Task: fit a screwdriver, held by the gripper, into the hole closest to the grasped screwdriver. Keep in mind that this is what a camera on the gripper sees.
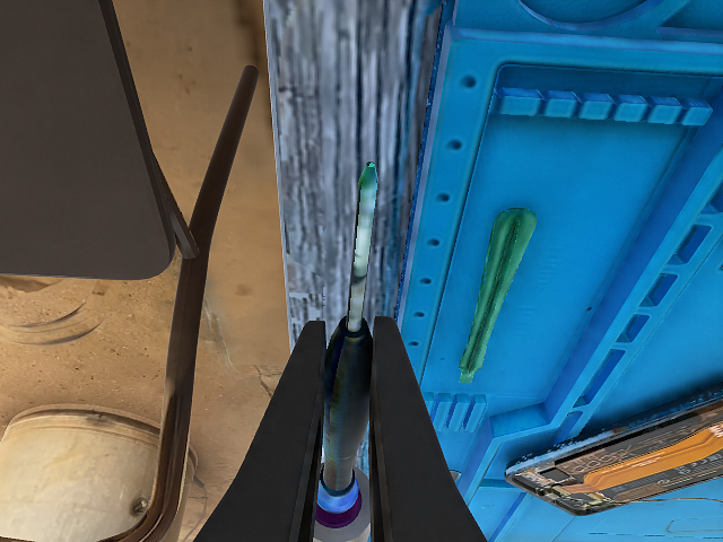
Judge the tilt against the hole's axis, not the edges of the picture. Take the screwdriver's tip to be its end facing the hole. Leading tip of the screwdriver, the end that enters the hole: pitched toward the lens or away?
Away

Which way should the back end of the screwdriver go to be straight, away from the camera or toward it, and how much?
Away from the camera, 4.5 degrees.
